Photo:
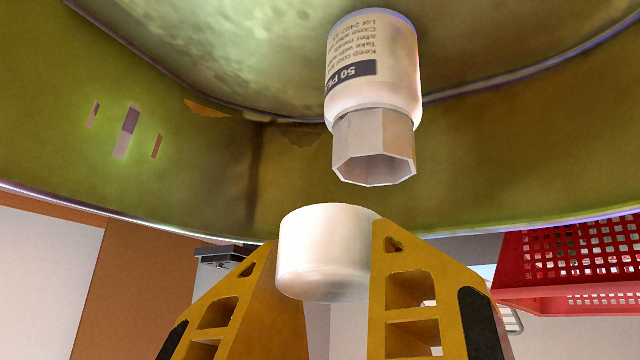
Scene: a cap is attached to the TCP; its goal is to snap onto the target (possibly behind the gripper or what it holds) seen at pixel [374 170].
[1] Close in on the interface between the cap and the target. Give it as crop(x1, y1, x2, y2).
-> crop(180, 80, 460, 360)
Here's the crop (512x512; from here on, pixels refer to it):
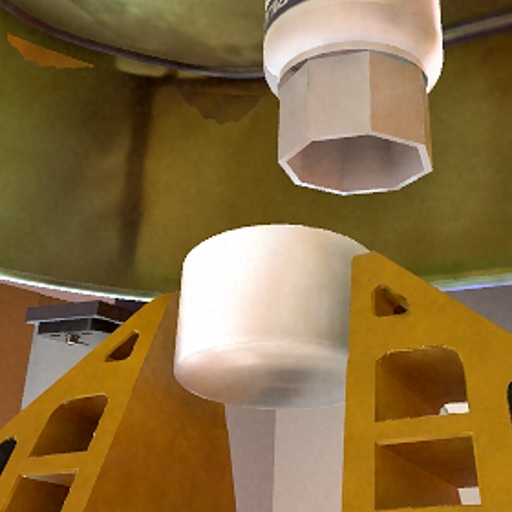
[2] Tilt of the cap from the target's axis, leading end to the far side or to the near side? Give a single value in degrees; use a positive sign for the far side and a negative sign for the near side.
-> 10
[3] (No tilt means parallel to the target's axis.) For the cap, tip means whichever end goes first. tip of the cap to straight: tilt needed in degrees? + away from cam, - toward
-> -10°
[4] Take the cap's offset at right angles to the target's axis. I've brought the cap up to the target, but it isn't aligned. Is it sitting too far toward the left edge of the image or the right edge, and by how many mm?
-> The left edge, 13.6 mm
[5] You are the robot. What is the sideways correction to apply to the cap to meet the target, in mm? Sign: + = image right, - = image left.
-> +13.6 mm
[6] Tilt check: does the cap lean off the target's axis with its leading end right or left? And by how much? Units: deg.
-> Left, 2 degrees
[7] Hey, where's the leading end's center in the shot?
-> [280, 271]
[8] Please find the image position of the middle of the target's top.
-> [355, 166]
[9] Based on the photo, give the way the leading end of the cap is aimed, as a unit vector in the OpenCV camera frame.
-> [0.02, -0.83, 0.55]
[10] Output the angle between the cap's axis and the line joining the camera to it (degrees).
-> 64 degrees
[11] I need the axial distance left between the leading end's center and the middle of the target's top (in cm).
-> 2.12 cm
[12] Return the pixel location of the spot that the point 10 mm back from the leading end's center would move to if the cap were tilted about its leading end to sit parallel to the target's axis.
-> [278, 328]
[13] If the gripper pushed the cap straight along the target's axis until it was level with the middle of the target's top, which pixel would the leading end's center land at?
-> [283, 163]
